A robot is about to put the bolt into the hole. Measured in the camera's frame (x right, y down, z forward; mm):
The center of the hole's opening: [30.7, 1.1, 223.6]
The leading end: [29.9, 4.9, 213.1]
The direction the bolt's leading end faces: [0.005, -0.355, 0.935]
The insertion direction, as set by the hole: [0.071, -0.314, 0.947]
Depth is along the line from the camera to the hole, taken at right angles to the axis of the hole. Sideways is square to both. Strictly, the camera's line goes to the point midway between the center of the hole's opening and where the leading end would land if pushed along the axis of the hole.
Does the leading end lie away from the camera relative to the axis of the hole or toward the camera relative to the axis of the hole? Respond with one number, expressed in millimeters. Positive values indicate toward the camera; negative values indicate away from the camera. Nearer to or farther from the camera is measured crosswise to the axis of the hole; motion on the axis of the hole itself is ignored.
-0.3
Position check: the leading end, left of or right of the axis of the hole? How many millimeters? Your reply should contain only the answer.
Left, 0.1 mm
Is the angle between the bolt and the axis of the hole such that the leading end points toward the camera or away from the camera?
Toward
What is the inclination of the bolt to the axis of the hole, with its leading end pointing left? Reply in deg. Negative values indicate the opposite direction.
+3
